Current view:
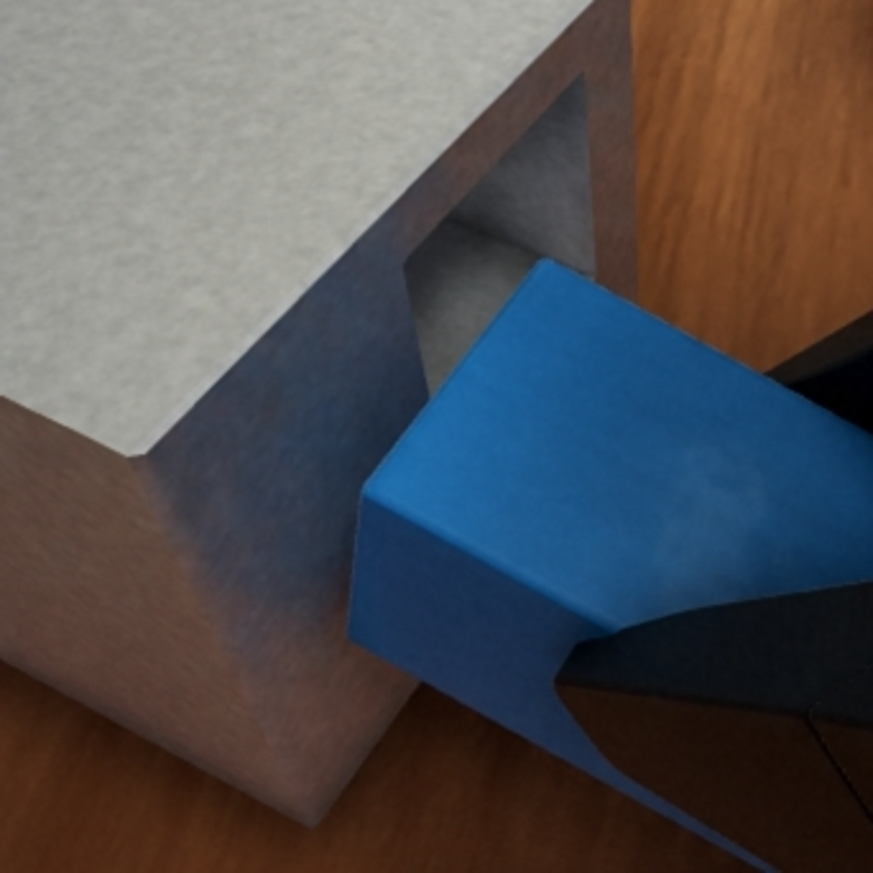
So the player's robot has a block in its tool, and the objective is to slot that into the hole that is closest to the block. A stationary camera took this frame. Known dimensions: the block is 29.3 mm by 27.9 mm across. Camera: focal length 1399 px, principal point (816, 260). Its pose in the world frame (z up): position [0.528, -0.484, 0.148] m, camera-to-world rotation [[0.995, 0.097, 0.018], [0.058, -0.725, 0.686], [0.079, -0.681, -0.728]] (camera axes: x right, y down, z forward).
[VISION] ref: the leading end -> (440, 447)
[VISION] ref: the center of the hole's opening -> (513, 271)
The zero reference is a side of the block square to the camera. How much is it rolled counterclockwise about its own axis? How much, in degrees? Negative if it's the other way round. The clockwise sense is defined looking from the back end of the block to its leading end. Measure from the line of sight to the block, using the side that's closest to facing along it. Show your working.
Across its leading end, its midline runs from (348, 571) to (520, 341)
Square to the camera, that would run from (356, 587) to (520, 314)
So it's rolled about 27° clockwise
So: -27
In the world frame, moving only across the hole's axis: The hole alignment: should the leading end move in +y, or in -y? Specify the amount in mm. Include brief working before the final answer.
Move down in the image ≈ -17.8 mm, along [-0.31, -0.79, -0.53]
Move away from the camera ≈ 9.0 mm, along [0.19, 0.50, -0.85]
y: -17.8 × -0.79 + 9.0 × 0.5 = 18.6 mm
So: 18.6 mm +y
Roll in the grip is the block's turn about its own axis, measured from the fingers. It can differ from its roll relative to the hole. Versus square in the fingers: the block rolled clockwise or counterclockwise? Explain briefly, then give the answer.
Across its leading end, its midline runs from (348, 571) to (520, 341)
Square in the fingers, that would run from (350, 560) to (517, 352)
So it's rolled about 8° counterclockwise
So: Counterclockwise
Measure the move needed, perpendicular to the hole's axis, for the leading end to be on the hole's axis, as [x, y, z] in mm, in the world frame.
[7.2, 18.5, 1.9]
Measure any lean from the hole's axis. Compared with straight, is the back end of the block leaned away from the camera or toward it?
Away from the camera
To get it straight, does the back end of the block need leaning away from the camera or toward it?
Toward the camera
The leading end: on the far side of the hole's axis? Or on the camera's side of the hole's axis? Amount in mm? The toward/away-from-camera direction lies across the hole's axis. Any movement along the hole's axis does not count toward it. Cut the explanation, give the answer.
9.0 mm to the camera's side
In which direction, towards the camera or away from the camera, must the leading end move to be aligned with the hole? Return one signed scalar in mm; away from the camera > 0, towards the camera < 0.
+9.0
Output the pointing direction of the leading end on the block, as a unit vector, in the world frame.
[-0.92, 0.32, 0.23]
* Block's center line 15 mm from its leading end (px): (585, 527)
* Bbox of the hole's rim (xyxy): [401, 68, 596, 469]
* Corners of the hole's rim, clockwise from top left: (584, 68), (596, 278), (444, 469), (401, 262)
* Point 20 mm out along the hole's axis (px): (691, 346)
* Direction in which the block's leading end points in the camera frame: [-0.88, -0.48, 0.03]
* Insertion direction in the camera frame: [-0.91, -0.35, 0.23]
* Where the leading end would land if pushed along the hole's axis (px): (394, 426)
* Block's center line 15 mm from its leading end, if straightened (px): (584, 513)
